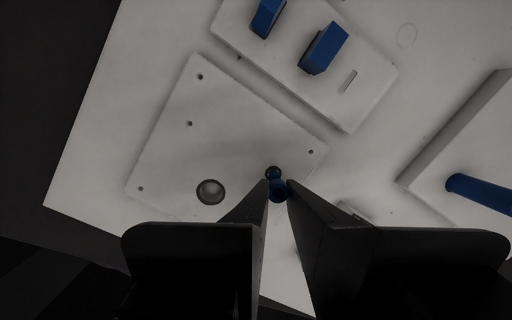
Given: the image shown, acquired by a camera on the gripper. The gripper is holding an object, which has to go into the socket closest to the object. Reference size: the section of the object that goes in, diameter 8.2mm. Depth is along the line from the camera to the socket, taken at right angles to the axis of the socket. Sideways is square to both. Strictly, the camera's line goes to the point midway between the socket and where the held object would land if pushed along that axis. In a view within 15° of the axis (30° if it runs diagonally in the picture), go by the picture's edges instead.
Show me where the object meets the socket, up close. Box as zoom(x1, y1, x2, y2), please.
zoom(230, 130, 330, 230)
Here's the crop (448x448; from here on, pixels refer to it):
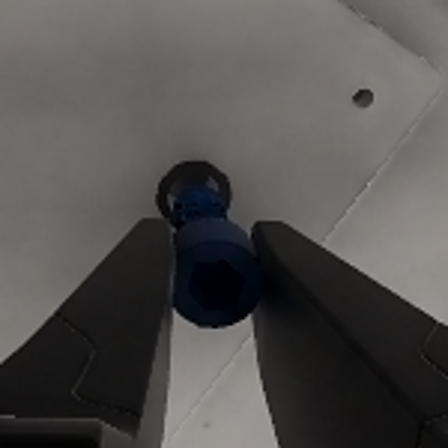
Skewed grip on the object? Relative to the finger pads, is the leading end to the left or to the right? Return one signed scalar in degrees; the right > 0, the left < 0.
0
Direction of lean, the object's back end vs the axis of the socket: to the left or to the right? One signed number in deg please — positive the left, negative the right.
+4
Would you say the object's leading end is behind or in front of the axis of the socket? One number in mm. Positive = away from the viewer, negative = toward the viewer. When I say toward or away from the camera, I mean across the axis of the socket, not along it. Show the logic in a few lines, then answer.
Leading end at [197, 206], socket at [194, 196]
Gap along the axis ≈ 3.2 mm
Pushed straight in, it lands at [194, 198]
Its miss has a component of 1.8 px away from the viewer
Scale that way ≈ 5.48 px/mm
Offset = 1.8 / 5.48 = 0.3 mm
=> +0.3
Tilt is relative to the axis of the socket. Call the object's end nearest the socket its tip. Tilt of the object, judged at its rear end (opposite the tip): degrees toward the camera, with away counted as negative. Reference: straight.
3°
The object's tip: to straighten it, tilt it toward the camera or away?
Toward, by 3°.
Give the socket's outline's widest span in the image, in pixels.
52 px
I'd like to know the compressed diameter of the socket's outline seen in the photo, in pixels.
48 px
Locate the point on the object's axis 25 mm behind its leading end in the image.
[212, 273]
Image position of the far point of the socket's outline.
[203, 218]
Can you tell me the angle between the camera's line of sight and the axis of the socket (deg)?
24°
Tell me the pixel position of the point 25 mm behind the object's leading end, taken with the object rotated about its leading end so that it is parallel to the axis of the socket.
[228, 277]
